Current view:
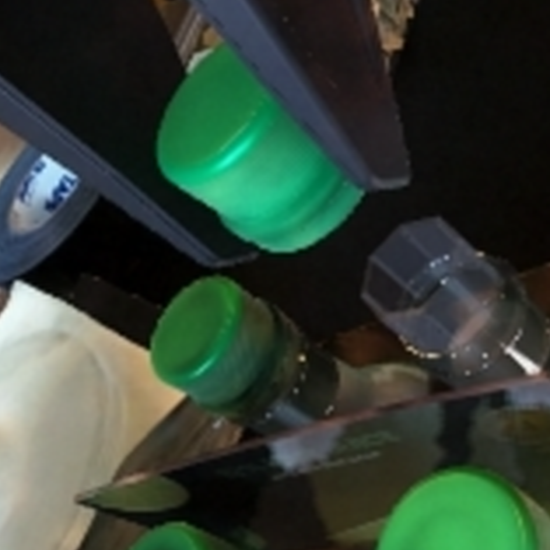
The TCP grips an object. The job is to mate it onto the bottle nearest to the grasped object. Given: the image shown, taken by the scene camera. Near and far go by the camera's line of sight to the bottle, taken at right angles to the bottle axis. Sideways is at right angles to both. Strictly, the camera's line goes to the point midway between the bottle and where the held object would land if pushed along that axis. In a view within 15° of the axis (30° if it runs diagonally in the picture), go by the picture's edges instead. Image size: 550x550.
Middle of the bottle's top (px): (409, 267)
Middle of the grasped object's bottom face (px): (311, 177)
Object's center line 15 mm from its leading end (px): (241, 119)
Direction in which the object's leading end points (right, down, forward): [0.59, 0.43, 0.69]
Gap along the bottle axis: 28.5 mm
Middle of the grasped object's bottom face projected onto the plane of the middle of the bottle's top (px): (414, 272)
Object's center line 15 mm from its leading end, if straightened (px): (243, 115)
